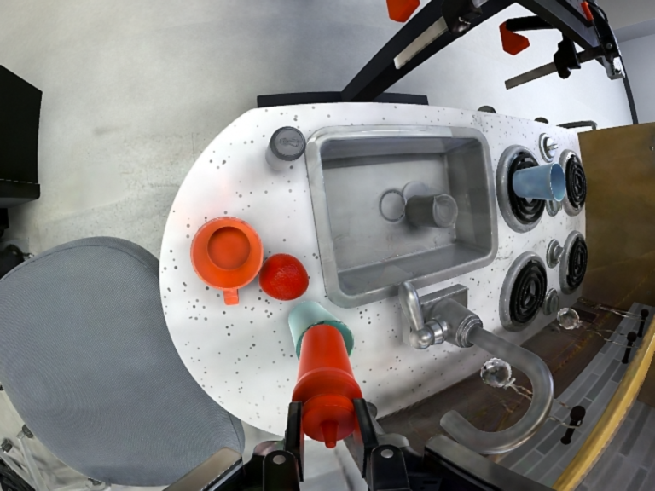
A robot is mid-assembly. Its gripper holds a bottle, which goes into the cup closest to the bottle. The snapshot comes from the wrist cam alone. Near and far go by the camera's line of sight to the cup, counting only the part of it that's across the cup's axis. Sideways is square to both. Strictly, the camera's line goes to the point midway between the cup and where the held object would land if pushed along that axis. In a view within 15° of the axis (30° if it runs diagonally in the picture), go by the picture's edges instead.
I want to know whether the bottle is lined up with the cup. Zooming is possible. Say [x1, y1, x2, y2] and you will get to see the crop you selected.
[260, 260, 450, 450]
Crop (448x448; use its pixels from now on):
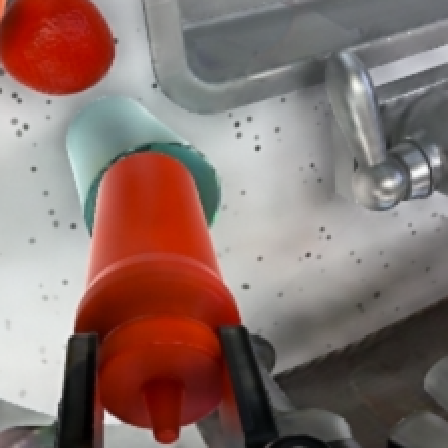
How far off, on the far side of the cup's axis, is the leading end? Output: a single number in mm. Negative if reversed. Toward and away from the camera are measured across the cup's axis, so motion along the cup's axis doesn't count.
-10.9
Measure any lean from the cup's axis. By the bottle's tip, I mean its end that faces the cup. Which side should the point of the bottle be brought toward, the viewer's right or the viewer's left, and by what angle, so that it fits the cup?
The viewer's left, 13°
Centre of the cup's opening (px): [155, 206]
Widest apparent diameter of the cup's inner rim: 134 px
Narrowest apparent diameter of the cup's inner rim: 113 px
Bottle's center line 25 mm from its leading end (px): [150, 233]
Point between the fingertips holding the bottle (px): [160, 363]
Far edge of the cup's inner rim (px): [185, 250]
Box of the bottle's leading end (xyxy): [98, 149, 195, 234]
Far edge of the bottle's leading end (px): [170, 229]
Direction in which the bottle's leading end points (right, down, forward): [-0.05, -0.14, 0.99]
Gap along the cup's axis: 8.7 mm
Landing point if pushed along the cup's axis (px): [139, 182]
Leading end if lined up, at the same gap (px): [162, 217]
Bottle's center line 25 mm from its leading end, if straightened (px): [171, 229]
